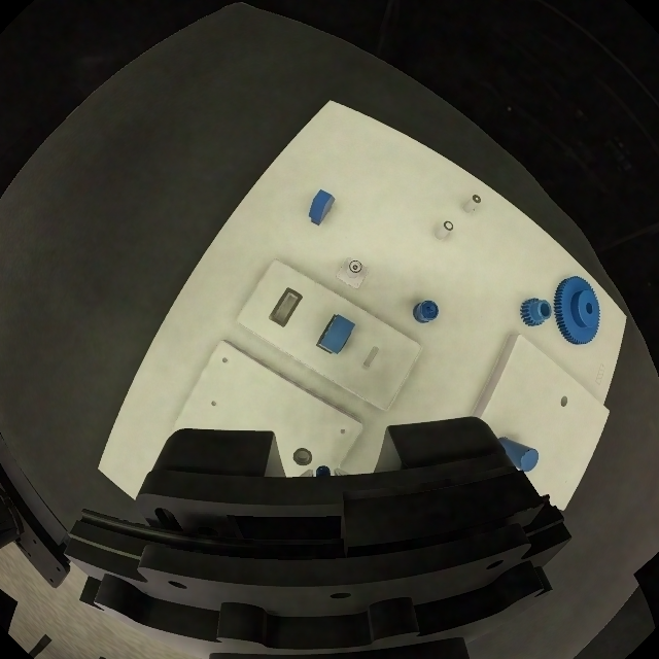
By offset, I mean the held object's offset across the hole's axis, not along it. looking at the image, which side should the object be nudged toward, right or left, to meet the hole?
left
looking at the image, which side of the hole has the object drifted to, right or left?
right
